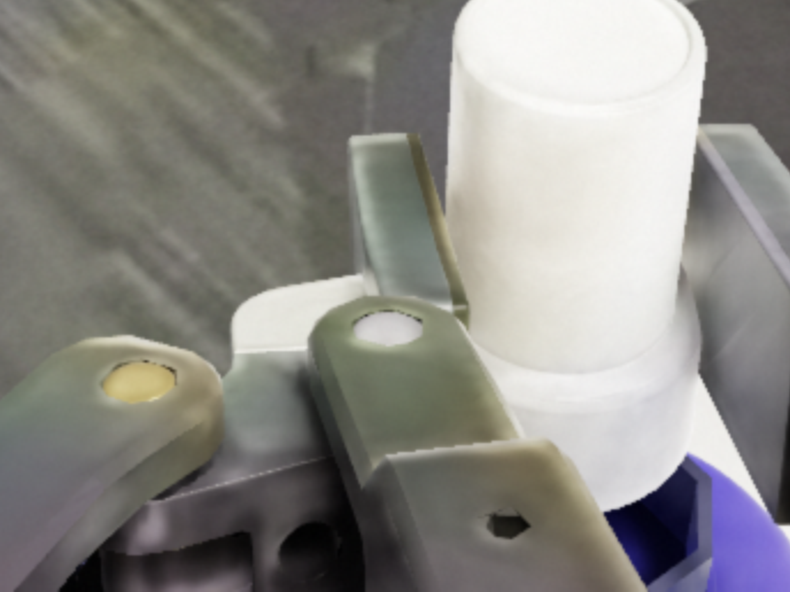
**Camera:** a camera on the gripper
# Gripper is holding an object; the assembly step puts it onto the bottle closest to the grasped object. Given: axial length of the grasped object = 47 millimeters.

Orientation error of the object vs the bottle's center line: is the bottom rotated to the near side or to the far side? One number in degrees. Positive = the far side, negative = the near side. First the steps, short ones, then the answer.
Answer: If it were straight, the object would be seen about 37° from end-on
It's seen about 42° from end-on
Its back end leans 42 - 37 = 5° to the far side, so its bottom points to the near side
Answer: -5

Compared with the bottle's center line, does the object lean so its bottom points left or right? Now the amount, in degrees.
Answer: 0 deg

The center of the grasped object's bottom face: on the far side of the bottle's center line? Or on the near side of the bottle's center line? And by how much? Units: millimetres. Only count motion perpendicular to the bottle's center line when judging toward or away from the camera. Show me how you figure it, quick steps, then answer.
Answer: Bottom at (547, 404), bottle at (600, 503)
Gap along the axis ≈ 4.3 mm
Pushed straight on, it lands at (545, 429)
Its miss has a component of 65.5 px to the far side
Scale that way ≈ 8.25 px/mm
Offset = 65.5 / 8.25 = 7.9 mm
Answer: Far side, 7.9 mm

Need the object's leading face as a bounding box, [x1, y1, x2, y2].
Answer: [404, 303, 692, 518]

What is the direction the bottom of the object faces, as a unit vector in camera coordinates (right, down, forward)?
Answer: [0.04, 0.80, 0.59]

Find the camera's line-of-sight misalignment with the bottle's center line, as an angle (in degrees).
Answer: 34 deg

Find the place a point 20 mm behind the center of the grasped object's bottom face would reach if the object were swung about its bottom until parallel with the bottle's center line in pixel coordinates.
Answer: (557, 274)
